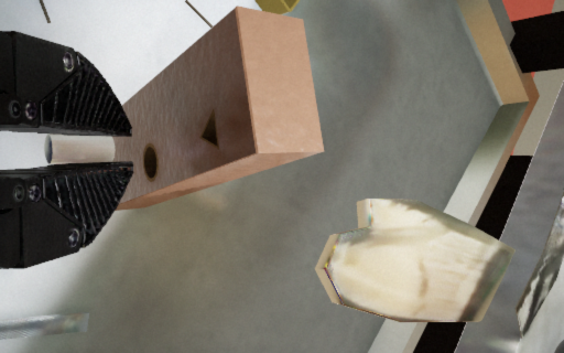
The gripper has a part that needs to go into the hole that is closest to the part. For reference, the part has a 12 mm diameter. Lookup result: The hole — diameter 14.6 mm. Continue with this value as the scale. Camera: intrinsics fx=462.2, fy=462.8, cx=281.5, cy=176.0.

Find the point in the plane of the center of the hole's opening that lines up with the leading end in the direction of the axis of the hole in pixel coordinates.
(151, 148)
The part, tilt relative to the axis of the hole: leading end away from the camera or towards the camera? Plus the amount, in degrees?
away, 1°
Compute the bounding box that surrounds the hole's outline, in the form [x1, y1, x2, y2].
[144, 146, 156, 178]
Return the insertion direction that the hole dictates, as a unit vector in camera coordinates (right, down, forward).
[0.78, -0.06, 0.62]
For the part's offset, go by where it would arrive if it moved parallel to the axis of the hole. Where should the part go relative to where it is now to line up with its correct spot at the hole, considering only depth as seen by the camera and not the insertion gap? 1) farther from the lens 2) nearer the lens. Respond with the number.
1
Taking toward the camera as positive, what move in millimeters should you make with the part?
-2.1 mm
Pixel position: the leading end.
(111, 148)
